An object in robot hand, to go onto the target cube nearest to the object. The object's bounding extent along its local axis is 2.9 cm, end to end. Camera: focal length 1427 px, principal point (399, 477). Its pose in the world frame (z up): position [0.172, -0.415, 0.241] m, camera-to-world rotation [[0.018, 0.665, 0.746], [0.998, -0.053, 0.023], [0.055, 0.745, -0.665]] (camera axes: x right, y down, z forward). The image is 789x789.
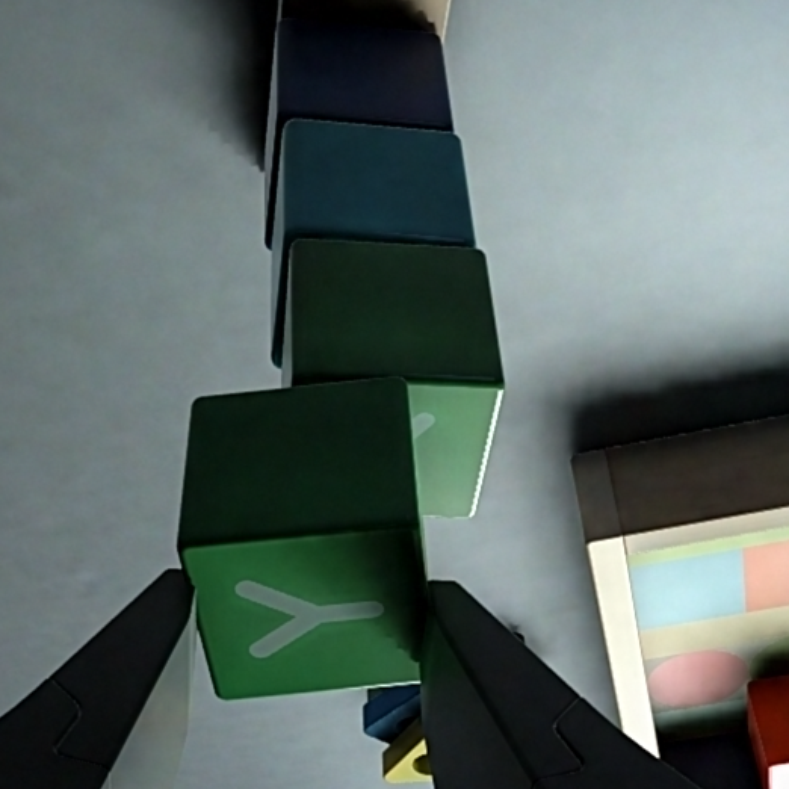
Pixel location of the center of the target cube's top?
(389, 453)
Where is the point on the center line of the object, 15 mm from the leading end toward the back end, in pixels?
(312, 539)
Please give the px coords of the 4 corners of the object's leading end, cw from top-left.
(188, 393), (407, 371), (424, 532), (226, 551)
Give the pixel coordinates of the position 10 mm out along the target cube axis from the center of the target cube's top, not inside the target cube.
(393, 506)
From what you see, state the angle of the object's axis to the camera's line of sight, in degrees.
40
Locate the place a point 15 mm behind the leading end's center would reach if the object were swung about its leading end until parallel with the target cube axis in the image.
(313, 549)
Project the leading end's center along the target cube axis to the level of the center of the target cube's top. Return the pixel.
(311, 452)
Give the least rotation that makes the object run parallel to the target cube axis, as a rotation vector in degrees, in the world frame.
[0, 8, 0]
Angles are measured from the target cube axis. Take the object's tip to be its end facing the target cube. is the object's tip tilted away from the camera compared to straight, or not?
yes
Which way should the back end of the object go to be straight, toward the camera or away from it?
Away from the camera, by 8°.
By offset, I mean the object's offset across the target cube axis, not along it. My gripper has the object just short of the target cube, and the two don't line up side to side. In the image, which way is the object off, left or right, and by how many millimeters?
Left, 10.9 mm
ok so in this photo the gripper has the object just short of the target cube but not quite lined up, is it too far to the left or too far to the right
too far to the left
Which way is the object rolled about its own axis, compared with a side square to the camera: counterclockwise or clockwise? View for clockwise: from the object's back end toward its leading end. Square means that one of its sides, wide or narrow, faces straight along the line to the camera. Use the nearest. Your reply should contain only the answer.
Counterclockwise
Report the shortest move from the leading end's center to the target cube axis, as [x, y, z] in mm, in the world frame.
[0.9, 10.9, 0.0]
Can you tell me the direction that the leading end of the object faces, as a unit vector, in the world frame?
[0.13, 0.01, -0.99]
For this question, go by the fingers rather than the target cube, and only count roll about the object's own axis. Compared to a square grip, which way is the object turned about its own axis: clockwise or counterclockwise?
Counterclockwise
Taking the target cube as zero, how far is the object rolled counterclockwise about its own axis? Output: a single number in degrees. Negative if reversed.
11
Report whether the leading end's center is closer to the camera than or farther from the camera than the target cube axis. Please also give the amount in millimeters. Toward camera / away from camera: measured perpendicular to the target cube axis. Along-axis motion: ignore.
0.8 mm closer
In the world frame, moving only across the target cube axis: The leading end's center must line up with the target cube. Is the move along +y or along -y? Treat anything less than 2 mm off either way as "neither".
+y
